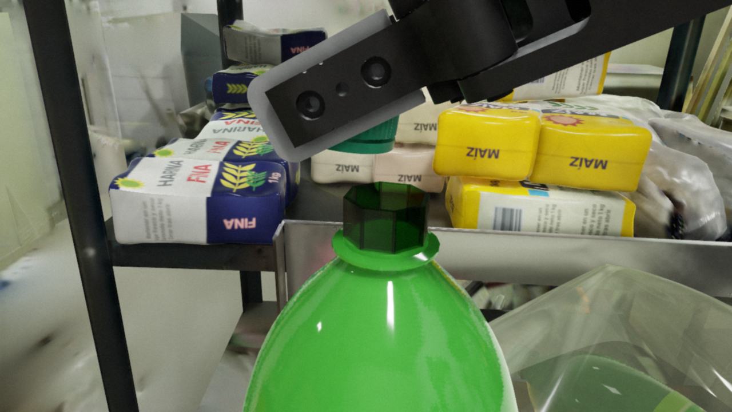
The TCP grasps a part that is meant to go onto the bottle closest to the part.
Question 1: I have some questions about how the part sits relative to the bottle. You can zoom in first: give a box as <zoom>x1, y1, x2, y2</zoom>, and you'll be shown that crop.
<zoom>160, 0, 480, 320</zoom>
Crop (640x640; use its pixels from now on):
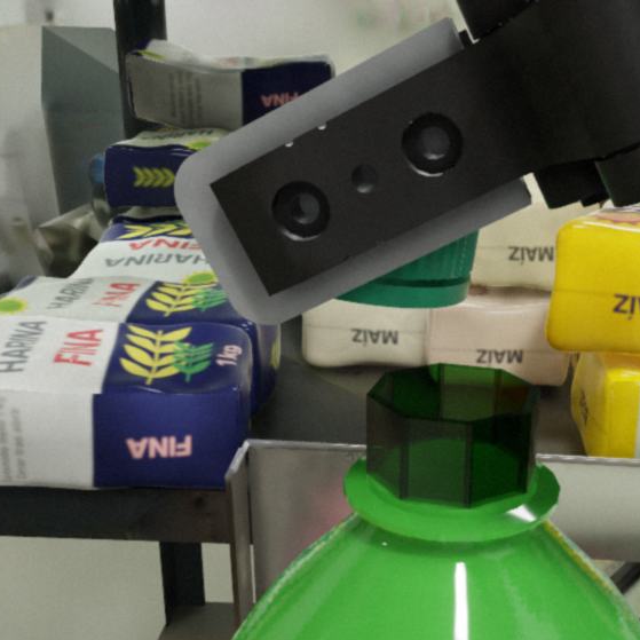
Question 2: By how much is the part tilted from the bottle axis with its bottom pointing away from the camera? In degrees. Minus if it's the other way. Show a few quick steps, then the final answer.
If it were straight, the part would be seen about 76° from end-on
It's seen about 77° from end-on
Its tail end leans 77 - 76 = 1° farther from the camera, so its bottom points closer to the camera
Answer: -1
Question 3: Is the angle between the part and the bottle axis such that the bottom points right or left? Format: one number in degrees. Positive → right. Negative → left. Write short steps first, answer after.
Bottom at (357, 275)
10 mm back along its center line: (369, 204)
If it were straight, that would be at (357, 203)
The difference has a component of 11.4 px right
At about 7.28 px/mm, that's 11.4 / 7.28 = 1.6 mm
Its tail end leans asin(1.6 / 10) = 9° that way, so its bottom points left
Answer: -9
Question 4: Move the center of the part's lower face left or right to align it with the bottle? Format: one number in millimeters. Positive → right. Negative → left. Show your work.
Bottom at (357, 275), bottle at (454, 391)
Gap along the axis ≈ 17.2 mm
Pushed straight on, it lands at (358, 389)
Its miss has a component of 96.6 px left
Scale that way ≈ 6.77 px/mm
Offset = 96.6 / 6.77 = 14.3 mm
Answer: 14.3
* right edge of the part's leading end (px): (467, 294)
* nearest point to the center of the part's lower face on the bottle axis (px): (458, 277)
